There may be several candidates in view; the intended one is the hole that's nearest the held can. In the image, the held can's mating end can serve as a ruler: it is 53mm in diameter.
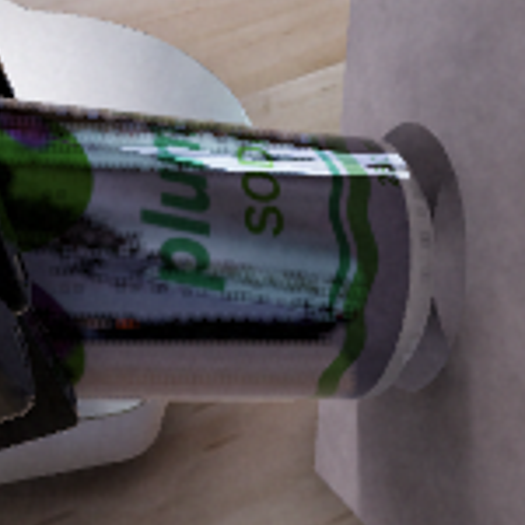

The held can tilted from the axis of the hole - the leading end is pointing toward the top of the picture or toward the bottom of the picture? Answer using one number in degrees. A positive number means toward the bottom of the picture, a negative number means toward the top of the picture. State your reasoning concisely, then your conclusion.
Leading end at (384, 268)
50 mm back along its center line: (144, 256)
If it were straight, that would be at (141, 270)
The difference has a component of 13.5 px toward the top of the picture
At about 5.35 px/mm, that's 13.5 / 5.35 = 2.5 mm
Its back end leans asin(2.5 / 50) = 3° that way, so its leading end points toward the bottom of the picture
Answer: 3
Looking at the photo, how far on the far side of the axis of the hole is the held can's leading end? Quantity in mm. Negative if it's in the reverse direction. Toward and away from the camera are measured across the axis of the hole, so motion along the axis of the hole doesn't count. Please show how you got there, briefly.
Leading end at (384, 268), hole at (403, 255)
Gap along the axis ≈ 3.3 mm
Pushed straight in, it lands at (398, 268)
Its miss has a component of 5.3 px to the far side
Scale that way ≈ 2.05 px/mm
Offset = 5.3 / 2.05 = 2.6 mm
Answer: 2.6
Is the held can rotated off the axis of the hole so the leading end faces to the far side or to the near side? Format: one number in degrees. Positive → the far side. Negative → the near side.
3
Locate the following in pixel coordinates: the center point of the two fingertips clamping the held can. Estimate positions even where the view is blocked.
(11, 306)
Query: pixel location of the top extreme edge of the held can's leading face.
(388, 157)
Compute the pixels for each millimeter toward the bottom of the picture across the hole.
4.9
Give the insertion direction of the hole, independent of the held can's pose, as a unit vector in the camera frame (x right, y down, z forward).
[0.91, 0.02, 0.40]
